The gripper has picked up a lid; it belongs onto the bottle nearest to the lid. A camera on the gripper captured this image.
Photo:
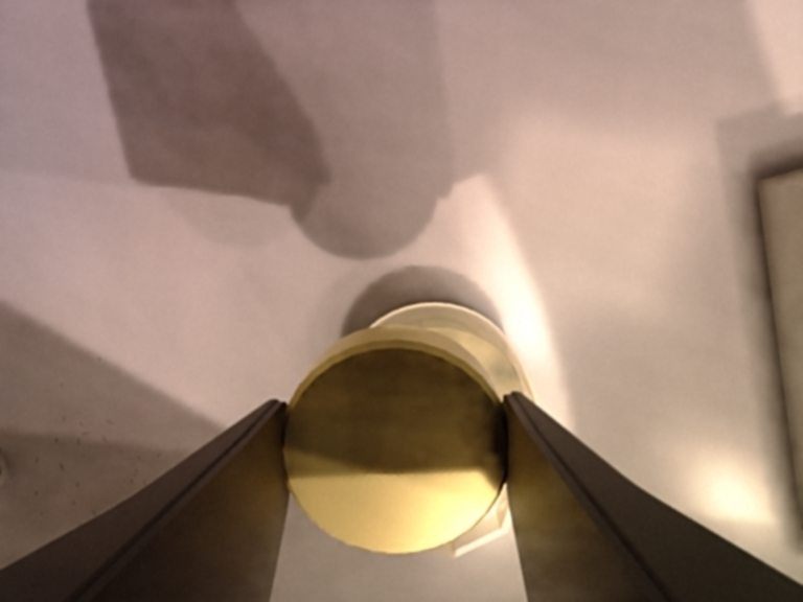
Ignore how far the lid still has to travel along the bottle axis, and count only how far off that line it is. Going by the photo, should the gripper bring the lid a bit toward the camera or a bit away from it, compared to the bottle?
A bit away from the camera, 16 mm.
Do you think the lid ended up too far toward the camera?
Yes
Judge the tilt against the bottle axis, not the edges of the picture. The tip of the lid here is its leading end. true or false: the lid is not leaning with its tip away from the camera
false
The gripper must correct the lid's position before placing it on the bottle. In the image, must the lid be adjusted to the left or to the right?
To the right
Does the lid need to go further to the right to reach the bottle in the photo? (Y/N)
Y
